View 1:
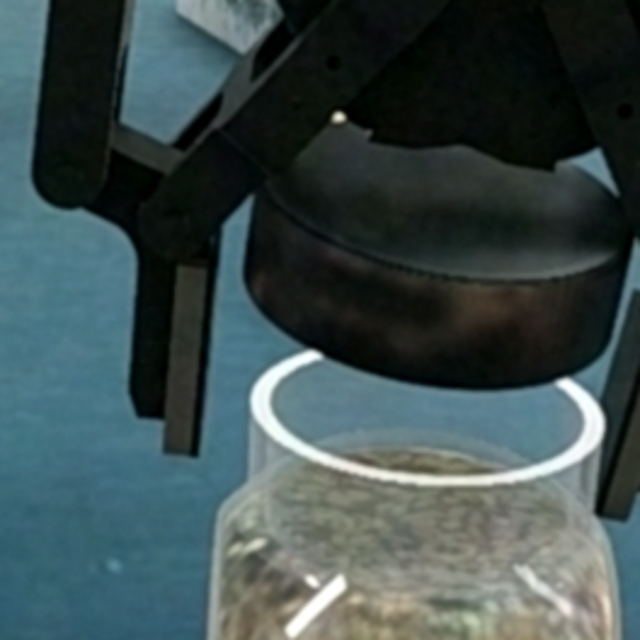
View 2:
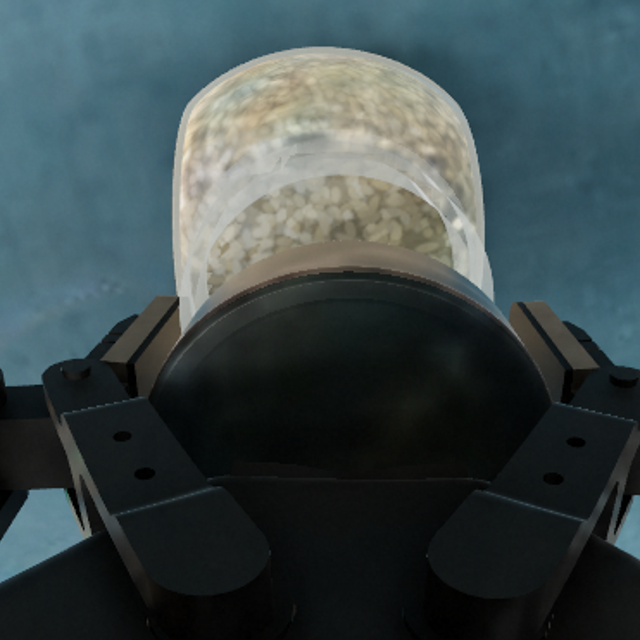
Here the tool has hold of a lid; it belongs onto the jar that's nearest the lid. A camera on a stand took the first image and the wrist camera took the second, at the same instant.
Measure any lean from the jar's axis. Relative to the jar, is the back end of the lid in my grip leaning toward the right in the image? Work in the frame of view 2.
No
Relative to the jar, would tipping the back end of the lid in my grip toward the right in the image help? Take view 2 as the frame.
Yes
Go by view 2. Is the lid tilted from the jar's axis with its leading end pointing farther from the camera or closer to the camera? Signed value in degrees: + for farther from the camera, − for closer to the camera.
7.2
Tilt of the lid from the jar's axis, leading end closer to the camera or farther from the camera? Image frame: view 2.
Farther
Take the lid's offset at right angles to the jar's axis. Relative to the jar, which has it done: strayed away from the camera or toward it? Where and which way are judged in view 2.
away
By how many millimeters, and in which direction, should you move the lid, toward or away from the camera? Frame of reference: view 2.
13.7 mm toward the camera
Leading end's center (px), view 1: (428, 297)
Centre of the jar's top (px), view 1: (427, 407)
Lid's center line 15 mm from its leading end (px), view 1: (443, 219)
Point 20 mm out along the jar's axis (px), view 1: (436, 298)
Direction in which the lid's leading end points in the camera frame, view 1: [-0.15, 0.81, 0.56]
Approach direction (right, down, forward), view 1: [-0.06, 0.88, 0.47]
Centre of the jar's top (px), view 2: (339, 315)
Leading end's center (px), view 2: (349, 419)
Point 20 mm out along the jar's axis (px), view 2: (349, 365)
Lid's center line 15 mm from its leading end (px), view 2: (350, 460)
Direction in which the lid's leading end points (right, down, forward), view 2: [-0.05, -0.12, 0.99]
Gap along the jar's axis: 14.9 mm
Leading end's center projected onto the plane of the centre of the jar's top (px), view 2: (342, 379)
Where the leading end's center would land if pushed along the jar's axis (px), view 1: (421, 376)
